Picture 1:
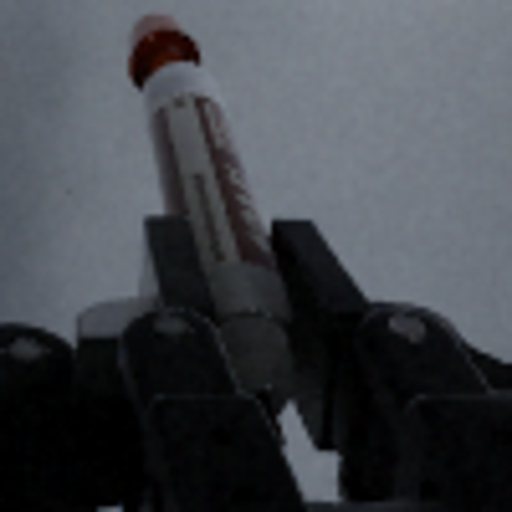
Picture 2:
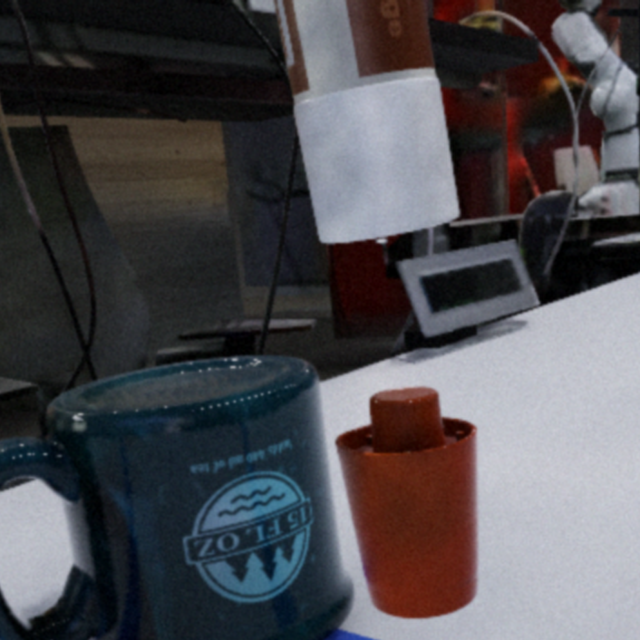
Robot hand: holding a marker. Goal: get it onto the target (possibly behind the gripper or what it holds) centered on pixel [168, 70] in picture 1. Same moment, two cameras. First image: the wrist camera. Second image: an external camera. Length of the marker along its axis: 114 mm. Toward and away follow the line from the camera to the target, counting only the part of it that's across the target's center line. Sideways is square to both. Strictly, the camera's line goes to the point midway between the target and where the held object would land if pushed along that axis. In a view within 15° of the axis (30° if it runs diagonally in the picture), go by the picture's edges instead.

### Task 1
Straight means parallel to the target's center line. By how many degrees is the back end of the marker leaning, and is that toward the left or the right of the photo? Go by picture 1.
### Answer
3°, toward the left.
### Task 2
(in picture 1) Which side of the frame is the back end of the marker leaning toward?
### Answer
Left
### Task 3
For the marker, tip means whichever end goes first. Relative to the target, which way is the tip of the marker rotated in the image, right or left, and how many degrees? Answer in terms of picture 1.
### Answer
Right, 3 degrees
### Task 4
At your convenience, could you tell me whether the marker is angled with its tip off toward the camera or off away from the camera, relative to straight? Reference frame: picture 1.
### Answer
Toward
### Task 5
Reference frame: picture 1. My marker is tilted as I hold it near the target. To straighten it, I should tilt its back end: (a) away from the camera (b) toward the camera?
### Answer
b
